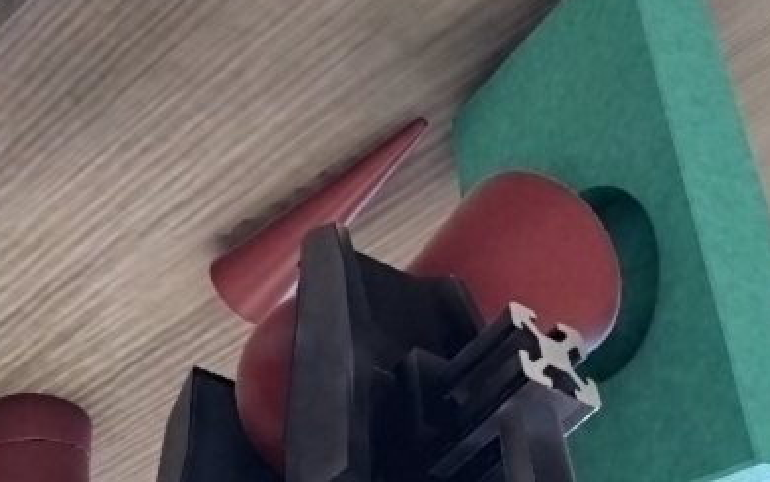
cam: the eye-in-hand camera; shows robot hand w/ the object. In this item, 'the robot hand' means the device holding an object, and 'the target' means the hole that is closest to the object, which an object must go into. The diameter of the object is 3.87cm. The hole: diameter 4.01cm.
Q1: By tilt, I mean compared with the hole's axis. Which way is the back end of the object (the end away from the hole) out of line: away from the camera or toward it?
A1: Toward it
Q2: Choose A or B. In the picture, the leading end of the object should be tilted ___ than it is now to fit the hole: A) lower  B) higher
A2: A
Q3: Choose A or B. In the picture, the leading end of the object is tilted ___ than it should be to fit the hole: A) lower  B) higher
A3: B
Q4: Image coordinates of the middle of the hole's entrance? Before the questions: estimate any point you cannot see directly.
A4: x=589, y=283
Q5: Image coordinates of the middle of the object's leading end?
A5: x=538, y=261
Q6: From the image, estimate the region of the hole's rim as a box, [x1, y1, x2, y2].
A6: [530, 185, 659, 385]
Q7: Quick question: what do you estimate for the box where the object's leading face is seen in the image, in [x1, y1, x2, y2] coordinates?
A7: [463, 167, 624, 353]
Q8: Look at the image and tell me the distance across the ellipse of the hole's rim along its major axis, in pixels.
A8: 202
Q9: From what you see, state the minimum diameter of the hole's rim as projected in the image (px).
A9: 126
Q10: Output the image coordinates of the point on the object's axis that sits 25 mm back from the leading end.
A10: x=453, y=307
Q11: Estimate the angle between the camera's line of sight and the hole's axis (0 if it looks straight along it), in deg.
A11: 53
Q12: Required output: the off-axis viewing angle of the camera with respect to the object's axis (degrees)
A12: 43
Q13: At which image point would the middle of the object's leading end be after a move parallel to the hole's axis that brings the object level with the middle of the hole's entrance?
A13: x=589, y=271
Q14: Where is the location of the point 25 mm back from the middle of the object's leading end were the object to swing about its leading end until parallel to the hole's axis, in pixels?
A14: x=426, y=240
